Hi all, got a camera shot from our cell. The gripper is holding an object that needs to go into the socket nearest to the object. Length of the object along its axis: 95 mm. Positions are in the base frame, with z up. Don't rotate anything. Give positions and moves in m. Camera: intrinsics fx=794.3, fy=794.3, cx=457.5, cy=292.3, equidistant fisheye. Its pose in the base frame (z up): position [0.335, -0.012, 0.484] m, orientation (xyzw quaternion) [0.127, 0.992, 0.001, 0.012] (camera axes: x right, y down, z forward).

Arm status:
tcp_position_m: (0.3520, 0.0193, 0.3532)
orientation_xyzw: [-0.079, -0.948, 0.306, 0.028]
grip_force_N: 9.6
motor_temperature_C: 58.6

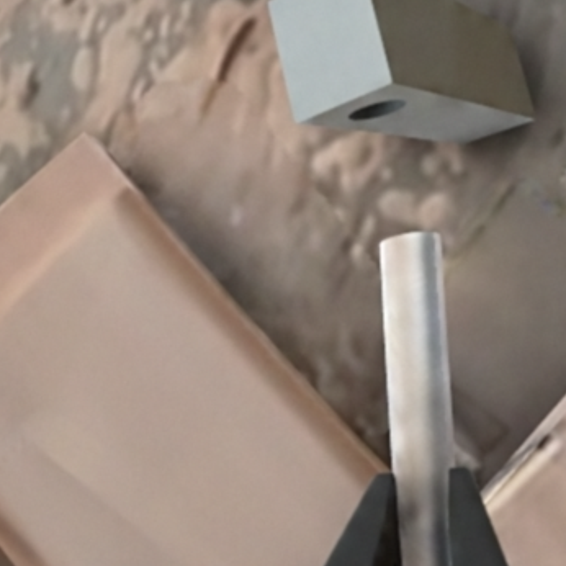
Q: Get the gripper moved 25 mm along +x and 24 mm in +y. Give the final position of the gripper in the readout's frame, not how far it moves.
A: (0.3770, 0.0433, 0.3532)
